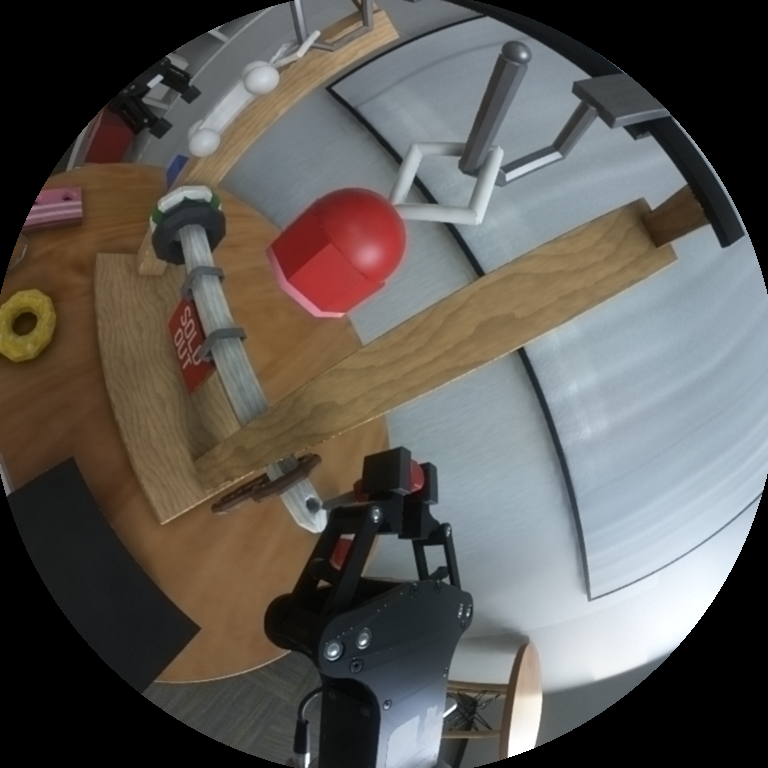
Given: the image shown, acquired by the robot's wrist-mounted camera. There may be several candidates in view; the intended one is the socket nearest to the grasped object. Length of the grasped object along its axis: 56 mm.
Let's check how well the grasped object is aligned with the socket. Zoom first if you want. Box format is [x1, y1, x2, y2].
[290, 470, 390, 570]
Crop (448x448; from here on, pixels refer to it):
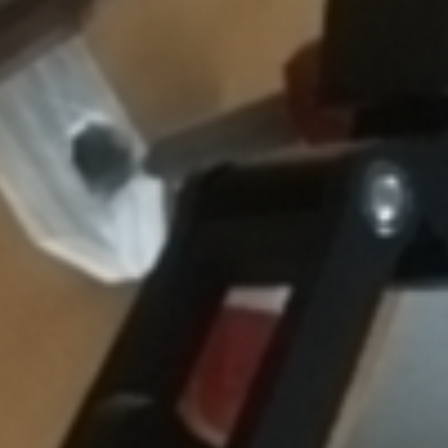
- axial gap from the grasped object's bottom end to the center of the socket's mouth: 4.6 mm
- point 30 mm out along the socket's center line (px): (295, 105)
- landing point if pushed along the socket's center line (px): (122, 173)
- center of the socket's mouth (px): (102, 152)
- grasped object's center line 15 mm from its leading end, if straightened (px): (242, 147)

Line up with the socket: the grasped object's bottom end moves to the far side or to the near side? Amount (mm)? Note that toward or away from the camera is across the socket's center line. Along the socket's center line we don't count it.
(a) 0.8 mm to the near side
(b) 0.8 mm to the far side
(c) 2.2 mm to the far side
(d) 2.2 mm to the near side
d

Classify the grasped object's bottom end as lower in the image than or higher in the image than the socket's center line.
lower

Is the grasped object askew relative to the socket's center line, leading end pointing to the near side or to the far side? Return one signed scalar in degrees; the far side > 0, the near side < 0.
-1
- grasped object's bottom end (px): (148, 168)
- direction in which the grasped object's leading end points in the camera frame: [-0.79, 0.49, 0.38]

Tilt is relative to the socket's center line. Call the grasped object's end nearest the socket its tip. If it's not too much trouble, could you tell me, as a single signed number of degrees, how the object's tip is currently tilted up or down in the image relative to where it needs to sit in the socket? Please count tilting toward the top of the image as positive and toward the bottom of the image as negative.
-5°

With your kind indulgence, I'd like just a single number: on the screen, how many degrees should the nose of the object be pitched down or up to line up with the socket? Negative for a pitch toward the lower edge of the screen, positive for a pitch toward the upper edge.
+5°
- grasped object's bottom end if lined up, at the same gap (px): (128, 146)
